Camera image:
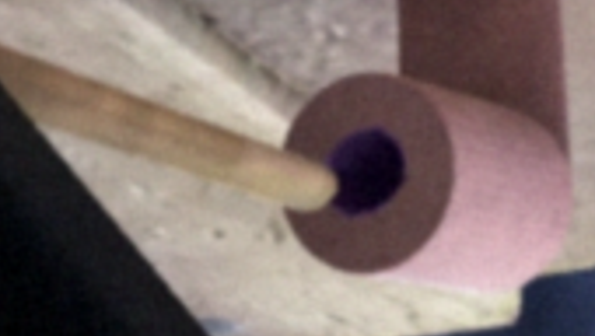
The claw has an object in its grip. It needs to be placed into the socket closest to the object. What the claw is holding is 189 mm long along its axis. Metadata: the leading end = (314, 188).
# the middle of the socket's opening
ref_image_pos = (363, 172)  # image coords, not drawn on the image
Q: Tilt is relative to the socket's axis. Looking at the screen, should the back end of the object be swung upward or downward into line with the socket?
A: downward
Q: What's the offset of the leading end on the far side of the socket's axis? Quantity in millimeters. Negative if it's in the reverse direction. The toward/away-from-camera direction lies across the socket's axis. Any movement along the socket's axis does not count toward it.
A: 0.5
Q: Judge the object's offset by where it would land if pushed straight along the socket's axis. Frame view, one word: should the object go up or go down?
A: up
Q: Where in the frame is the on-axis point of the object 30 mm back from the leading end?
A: (90, 109)
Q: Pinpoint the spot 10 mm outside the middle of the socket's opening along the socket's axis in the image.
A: (296, 157)
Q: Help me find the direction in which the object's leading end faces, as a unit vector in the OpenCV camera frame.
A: [0.62, 0.26, 0.74]
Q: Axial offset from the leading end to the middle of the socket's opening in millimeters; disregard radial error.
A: 5.9 mm
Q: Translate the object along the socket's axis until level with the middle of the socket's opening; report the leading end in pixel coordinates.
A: (353, 196)
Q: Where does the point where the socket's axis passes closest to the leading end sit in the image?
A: (325, 163)
